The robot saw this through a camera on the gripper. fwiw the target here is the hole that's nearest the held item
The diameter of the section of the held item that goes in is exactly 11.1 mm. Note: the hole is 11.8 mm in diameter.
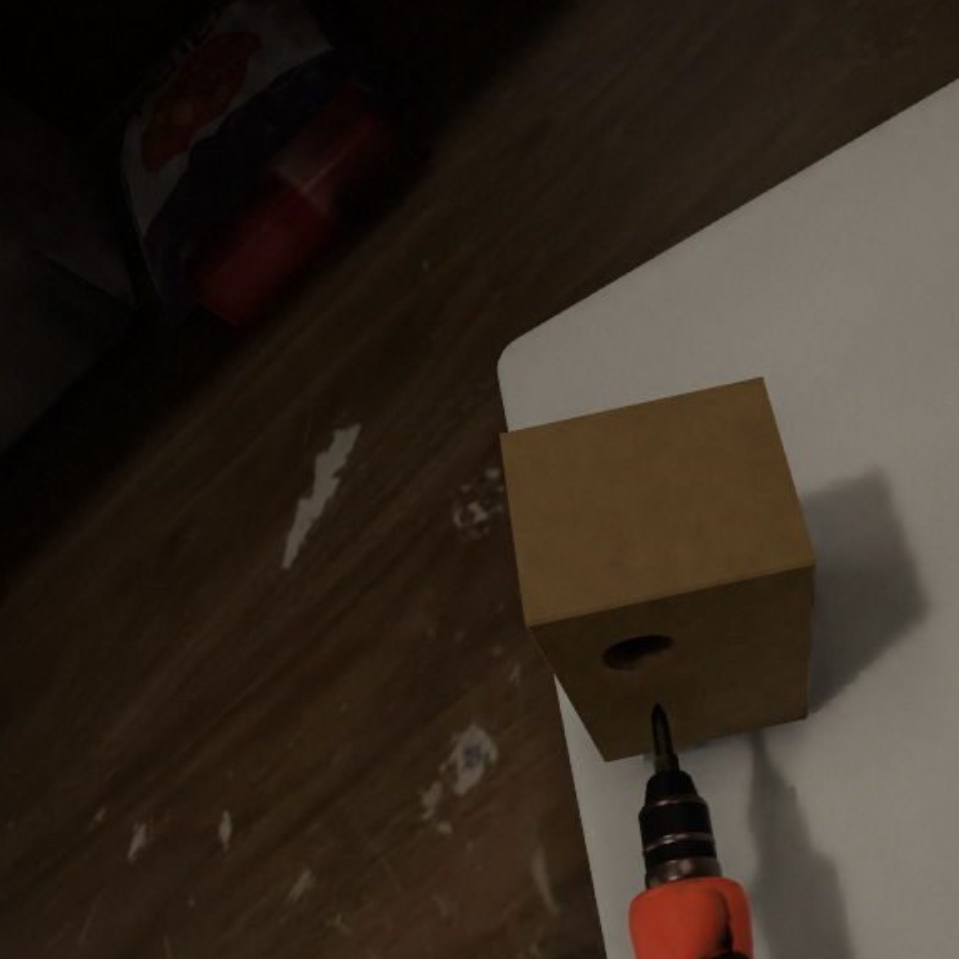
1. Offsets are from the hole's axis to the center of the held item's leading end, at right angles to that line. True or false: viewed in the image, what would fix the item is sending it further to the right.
False

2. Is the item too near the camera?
No

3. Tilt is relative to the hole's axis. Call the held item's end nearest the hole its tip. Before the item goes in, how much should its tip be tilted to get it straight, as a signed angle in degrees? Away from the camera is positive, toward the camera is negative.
-5°

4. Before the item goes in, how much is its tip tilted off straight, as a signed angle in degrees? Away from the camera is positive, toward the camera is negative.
+5°

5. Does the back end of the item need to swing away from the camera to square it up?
Yes

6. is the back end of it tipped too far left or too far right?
left

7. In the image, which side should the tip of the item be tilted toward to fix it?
Left

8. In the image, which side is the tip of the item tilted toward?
Right
